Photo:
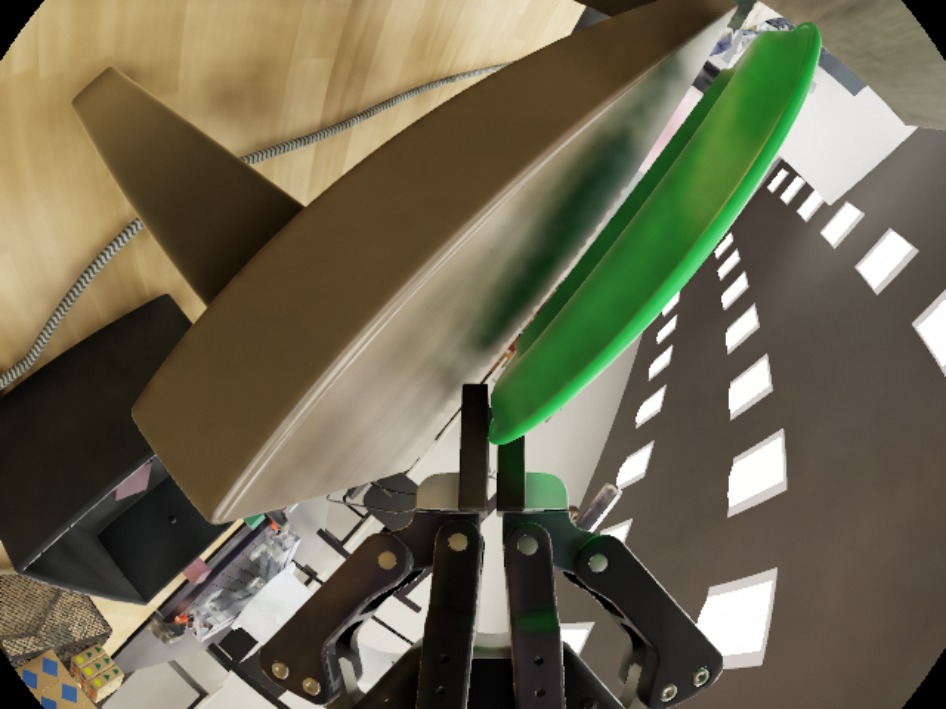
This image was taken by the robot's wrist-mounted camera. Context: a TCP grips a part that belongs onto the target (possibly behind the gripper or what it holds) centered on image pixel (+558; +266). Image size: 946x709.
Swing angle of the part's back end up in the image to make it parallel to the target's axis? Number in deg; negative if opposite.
1
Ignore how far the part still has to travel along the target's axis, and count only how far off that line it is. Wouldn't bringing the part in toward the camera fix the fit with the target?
No
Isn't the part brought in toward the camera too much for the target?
Yes
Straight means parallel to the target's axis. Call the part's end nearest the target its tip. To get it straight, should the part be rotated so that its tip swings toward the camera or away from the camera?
Away from the camera
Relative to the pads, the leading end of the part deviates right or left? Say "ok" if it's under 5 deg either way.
Left
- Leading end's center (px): (620, 207)
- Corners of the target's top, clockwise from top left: (740, 4), (592, 240), (408, 471), (217, 536)
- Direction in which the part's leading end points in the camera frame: [-0.78, -0.62, 0.07]
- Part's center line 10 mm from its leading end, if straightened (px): (643, 224)
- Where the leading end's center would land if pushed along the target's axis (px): (605, 196)
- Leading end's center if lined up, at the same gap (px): (571, 275)
